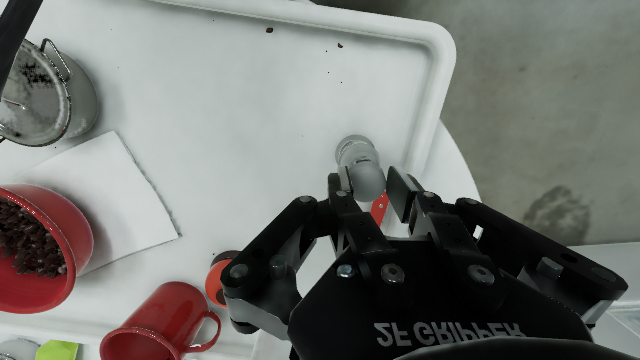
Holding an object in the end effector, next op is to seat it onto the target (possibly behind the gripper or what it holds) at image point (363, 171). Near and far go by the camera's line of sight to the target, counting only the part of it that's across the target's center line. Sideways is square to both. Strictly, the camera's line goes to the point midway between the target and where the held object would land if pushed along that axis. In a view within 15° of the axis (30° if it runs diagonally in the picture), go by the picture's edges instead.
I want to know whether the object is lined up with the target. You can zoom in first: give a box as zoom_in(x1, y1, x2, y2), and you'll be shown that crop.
zoom_in(310, 130, 410, 230)
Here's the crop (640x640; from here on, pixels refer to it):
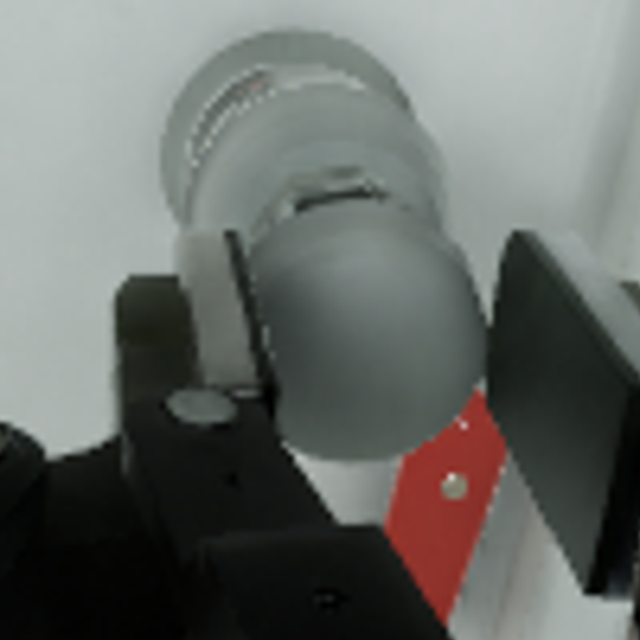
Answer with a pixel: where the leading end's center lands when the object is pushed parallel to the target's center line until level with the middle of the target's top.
(316, 253)
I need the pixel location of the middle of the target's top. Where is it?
(340, 263)
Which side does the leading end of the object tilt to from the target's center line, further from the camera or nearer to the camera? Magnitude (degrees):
Nearer, 6°
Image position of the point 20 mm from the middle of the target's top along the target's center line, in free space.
(362, 308)
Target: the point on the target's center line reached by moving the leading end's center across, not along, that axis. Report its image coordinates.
(376, 336)
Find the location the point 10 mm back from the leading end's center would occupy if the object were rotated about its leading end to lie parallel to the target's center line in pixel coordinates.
(360, 353)
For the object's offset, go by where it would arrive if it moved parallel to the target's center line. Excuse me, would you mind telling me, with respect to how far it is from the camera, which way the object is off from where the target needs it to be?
Too near the camera
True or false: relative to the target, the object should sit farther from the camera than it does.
True
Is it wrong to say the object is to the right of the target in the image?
Yes
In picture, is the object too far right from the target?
No
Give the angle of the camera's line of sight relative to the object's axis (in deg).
26°
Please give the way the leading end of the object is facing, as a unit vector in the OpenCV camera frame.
[-0.02, -0.39, 0.92]
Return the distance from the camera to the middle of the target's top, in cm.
20.8 cm
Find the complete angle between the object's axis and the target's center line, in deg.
6°
